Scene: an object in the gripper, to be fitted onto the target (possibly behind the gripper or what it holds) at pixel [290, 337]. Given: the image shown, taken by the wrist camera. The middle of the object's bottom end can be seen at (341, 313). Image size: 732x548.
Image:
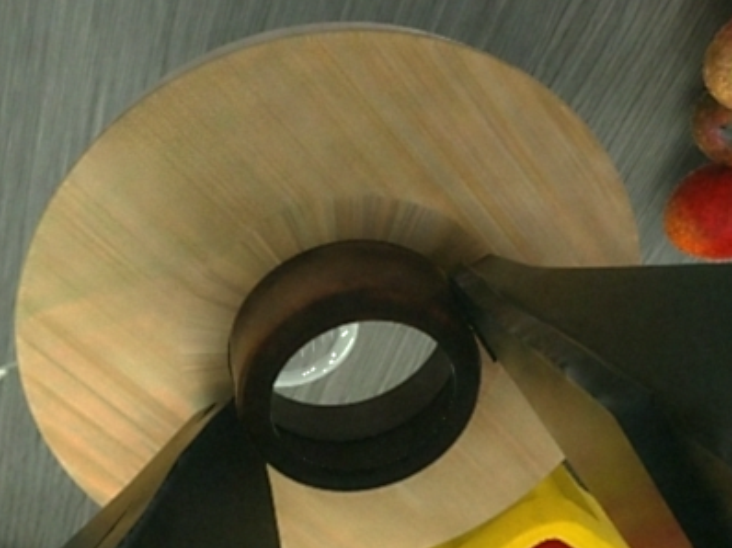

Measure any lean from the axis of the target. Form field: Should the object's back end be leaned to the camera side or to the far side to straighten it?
The back end should be leaned 8° to the far side.
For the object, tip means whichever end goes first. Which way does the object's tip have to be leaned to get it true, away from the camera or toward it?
Toward
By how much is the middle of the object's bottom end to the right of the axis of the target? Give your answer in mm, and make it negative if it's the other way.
12.4
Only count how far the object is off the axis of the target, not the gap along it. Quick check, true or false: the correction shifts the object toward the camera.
False
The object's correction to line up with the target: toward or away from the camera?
Away
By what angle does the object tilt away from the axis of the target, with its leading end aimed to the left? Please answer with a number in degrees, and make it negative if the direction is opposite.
-1
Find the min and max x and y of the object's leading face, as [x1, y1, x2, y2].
[36, 23, 607, 525]
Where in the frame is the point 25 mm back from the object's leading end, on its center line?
(363, 393)
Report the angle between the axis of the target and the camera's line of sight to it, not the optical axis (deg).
43 deg
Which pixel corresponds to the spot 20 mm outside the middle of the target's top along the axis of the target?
(301, 403)
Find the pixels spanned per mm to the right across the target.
4.2
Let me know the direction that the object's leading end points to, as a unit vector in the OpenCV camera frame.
[-0.15, -0.34, 0.93]
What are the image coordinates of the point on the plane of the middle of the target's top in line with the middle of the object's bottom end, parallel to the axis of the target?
(332, 281)
